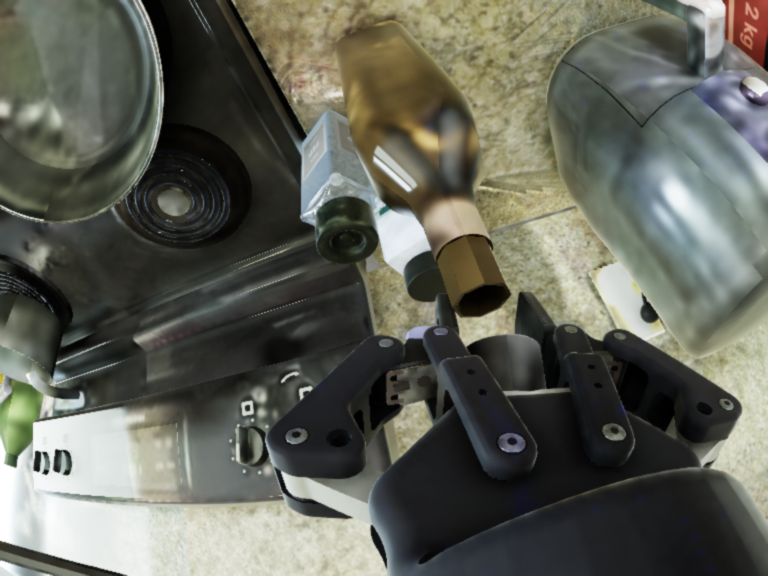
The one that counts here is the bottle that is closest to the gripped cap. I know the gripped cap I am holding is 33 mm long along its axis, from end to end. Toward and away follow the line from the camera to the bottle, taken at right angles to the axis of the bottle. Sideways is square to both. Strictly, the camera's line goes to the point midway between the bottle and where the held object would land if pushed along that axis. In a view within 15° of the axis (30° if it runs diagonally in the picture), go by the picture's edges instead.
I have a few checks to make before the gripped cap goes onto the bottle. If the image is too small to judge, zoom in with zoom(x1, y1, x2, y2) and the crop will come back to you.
zoom(420, 240, 600, 420)
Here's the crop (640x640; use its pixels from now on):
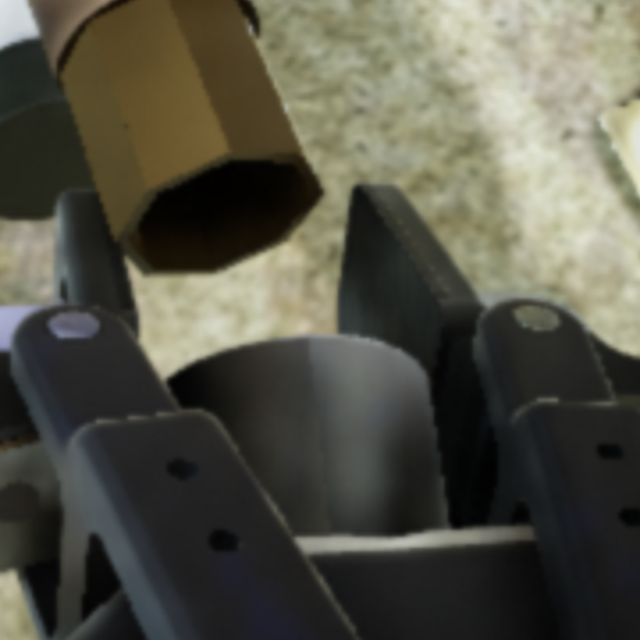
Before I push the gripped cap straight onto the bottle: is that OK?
No. Tilt the gripped cap's rear end 12° to the right, pivoting on its leading end. Then guide it straight on.
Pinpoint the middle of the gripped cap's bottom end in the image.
(284, 394)
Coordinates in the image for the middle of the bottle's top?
(221, 218)
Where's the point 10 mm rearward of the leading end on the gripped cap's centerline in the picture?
(293, 481)
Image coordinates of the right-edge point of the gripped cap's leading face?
(426, 369)
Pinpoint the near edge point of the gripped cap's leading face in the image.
(264, 332)
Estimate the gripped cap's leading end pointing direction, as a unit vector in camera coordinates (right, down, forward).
[0.04, -0.83, 0.56]
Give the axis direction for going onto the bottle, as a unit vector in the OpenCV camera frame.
[-0.16, -0.79, 0.59]
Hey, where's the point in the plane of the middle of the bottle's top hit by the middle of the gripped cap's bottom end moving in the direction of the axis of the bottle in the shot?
(221, 218)
